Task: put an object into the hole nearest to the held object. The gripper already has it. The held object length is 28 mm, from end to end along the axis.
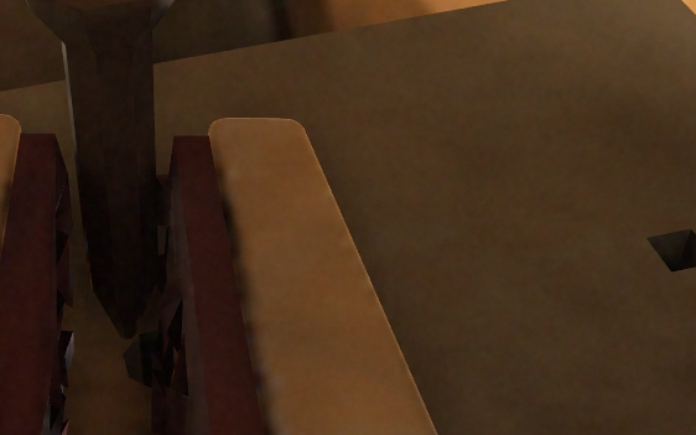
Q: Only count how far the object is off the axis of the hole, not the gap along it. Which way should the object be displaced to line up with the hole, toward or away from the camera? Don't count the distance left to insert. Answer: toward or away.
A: away
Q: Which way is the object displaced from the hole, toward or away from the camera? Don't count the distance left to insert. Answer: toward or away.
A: toward
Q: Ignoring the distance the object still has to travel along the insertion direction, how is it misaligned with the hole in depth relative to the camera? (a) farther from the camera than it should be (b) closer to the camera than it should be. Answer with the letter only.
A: b
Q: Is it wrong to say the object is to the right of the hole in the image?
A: Yes
